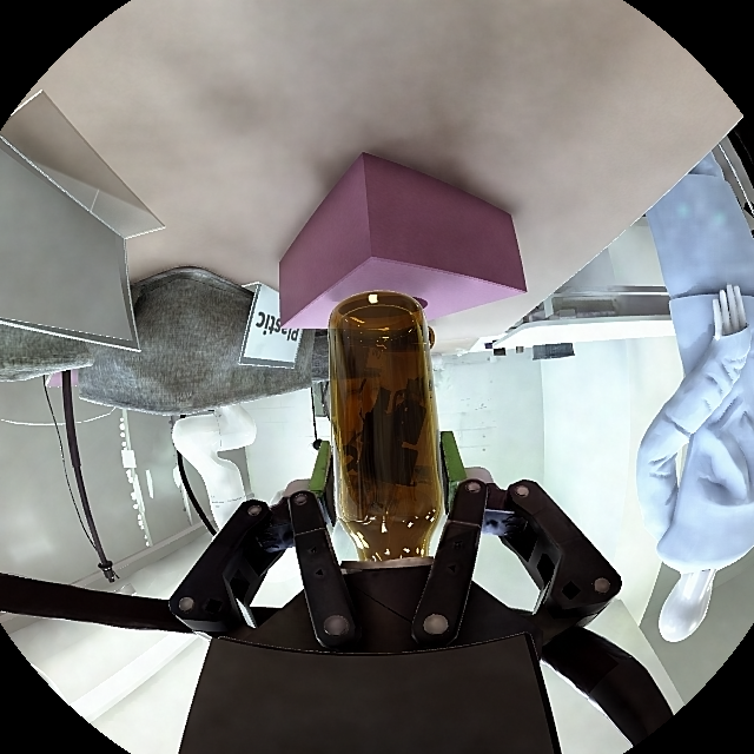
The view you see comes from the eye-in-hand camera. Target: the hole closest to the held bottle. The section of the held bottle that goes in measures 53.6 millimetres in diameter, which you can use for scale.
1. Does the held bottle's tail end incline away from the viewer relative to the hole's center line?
no
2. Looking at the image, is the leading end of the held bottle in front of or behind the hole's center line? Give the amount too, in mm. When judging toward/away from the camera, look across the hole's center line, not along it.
Can't tell exactly from this view: somewhere between 33.0 mm in front and 19.0 mm in front. A closer look or another angle would help.
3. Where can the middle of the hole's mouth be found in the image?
(383, 308)
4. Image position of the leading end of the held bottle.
(376, 311)
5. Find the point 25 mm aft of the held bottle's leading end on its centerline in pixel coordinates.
(379, 354)
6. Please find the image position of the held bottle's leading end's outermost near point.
(373, 288)
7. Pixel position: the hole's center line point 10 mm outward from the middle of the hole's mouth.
(384, 323)
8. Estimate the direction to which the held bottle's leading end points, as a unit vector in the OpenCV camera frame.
[-0.07, -0.96, 0.28]
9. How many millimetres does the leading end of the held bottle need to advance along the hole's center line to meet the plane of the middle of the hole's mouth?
9.2 mm
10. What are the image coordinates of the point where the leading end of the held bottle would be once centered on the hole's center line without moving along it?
(384, 322)
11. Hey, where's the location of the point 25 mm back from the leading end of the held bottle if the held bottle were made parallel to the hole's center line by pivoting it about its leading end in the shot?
(380, 356)
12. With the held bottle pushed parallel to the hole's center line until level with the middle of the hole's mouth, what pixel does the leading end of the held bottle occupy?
(375, 296)
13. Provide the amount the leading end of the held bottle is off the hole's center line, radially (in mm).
31.0 mm
